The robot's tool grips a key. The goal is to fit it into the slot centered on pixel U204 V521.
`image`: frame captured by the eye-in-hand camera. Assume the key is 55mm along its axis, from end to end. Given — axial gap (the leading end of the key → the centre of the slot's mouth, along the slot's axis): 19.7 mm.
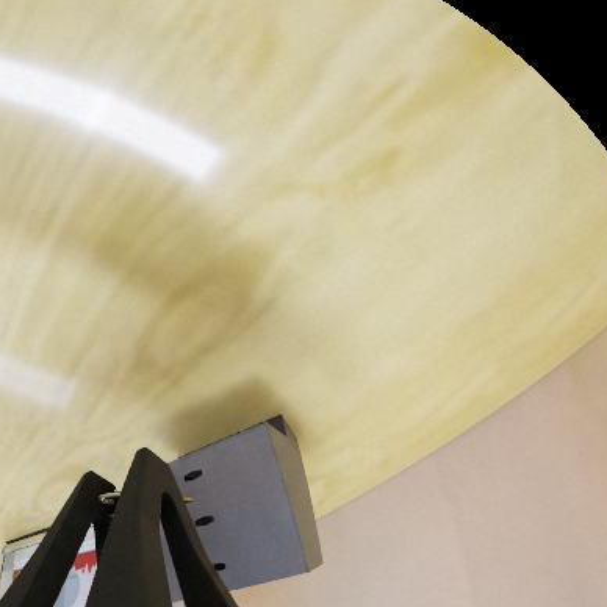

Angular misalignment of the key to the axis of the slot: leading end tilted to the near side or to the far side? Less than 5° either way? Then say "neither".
neither

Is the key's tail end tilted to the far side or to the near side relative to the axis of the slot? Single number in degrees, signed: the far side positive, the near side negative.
-1

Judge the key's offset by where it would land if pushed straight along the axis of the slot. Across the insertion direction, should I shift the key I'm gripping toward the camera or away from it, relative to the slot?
I should shift it away from the camera.

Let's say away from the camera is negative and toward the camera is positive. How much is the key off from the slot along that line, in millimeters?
+3 mm

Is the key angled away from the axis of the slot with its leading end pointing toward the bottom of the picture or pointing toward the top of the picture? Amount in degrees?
up, 3°
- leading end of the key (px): (190, 500)
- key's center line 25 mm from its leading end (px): (157, 501)
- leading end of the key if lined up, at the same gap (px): (182, 521)
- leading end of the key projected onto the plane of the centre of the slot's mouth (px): (211, 502)
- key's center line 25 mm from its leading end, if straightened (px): (156, 497)
